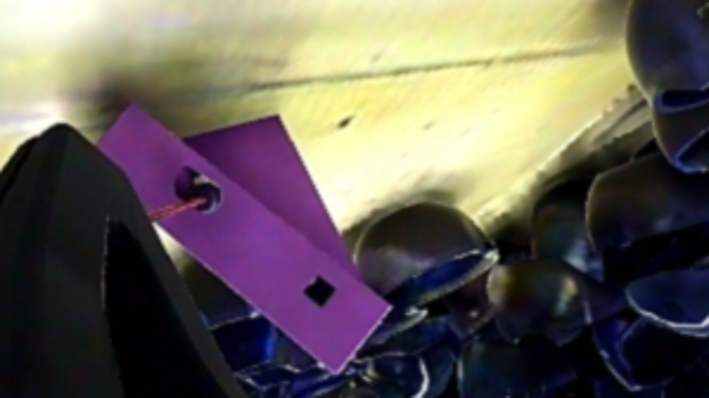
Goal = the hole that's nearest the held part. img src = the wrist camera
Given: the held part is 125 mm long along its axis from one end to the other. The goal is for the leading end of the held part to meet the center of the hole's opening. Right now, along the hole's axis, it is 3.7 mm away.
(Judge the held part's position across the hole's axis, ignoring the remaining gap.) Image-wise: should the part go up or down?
Up
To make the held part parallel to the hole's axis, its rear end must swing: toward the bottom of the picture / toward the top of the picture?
Up
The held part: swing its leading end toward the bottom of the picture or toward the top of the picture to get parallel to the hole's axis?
Down
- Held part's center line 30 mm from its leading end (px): x=163, y=207
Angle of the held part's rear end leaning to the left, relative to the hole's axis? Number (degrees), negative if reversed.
5
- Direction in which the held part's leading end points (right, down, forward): [0.28, -0.05, 0.96]
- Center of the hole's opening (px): x=188, y=185
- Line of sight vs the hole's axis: 15°
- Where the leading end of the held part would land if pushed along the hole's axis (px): x=211, y=197
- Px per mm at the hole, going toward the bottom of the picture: 4.7
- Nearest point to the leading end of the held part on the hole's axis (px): x=185, y=182
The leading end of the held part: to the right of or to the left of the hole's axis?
Right
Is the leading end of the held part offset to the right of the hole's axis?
Yes
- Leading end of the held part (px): x=209, y=194
